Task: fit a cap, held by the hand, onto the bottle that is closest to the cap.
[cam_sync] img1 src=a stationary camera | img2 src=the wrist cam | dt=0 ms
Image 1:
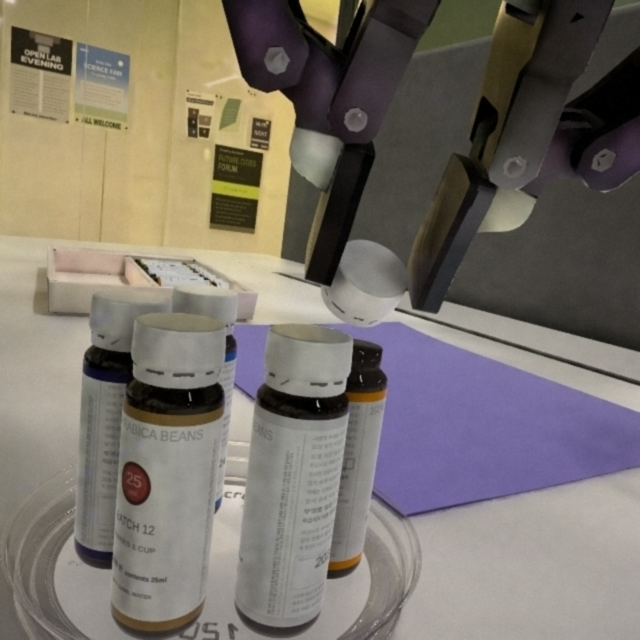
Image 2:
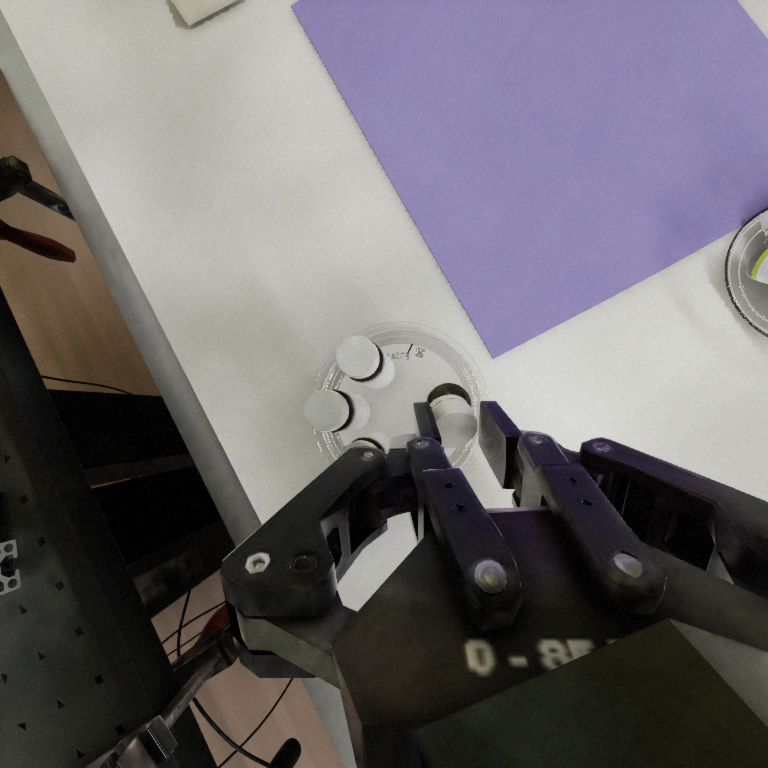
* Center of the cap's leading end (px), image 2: x=446, y=412
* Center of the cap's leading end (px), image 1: x=354, y=298
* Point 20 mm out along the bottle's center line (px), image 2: x=450, y=403
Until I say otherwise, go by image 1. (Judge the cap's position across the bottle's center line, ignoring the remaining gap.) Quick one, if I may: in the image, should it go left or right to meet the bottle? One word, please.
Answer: right
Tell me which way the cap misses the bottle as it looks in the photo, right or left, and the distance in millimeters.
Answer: Left, 1.1 millimeters
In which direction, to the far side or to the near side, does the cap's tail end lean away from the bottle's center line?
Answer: Near side
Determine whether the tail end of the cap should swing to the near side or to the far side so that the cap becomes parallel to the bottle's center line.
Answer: Far side
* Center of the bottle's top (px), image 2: x=449, y=404
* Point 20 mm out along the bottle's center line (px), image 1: x=361, y=278
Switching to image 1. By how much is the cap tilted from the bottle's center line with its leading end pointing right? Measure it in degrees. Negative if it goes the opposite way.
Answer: -17
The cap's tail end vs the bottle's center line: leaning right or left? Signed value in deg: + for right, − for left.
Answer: +17
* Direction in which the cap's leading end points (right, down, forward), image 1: [-0.34, 0.60, 0.73]
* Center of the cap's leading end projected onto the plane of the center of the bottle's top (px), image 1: x=347, y=347
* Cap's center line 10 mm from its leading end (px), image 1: x=368, y=275
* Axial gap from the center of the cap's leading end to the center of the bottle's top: 14.4 mm
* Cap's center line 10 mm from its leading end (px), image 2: x=452, y=425
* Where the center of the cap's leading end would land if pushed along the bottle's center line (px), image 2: x=446, y=412
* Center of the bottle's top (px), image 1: x=352, y=344
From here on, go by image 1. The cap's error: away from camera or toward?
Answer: Toward the camera.
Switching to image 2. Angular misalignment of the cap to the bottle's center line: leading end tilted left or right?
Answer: Left
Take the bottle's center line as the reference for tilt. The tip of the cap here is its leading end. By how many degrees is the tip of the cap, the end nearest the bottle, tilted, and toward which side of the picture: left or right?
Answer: 12° to the left
